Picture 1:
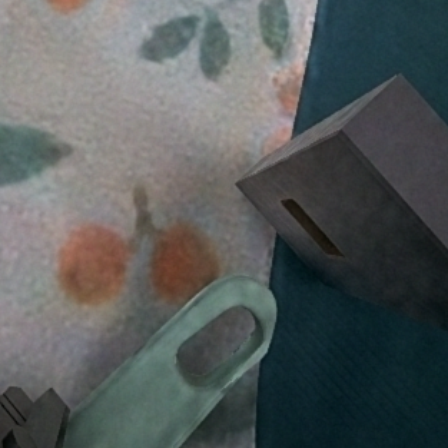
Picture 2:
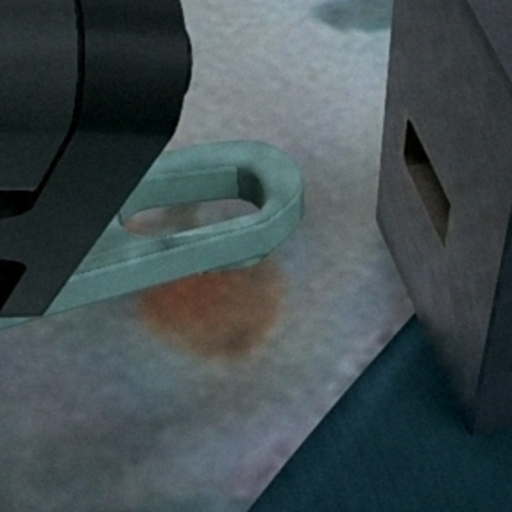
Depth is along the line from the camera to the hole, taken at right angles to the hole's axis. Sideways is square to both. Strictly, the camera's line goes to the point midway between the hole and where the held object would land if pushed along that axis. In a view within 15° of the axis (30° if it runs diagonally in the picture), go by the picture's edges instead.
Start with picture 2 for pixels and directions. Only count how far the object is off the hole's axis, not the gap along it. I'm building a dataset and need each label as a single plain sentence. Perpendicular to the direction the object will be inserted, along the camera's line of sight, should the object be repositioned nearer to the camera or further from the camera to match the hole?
It should be repositioned further from the camera.
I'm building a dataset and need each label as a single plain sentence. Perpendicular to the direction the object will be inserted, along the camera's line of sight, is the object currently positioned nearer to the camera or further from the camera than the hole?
It is positioned nearer to the camera.
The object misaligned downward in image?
No
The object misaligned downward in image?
No
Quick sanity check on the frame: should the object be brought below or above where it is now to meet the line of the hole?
Below
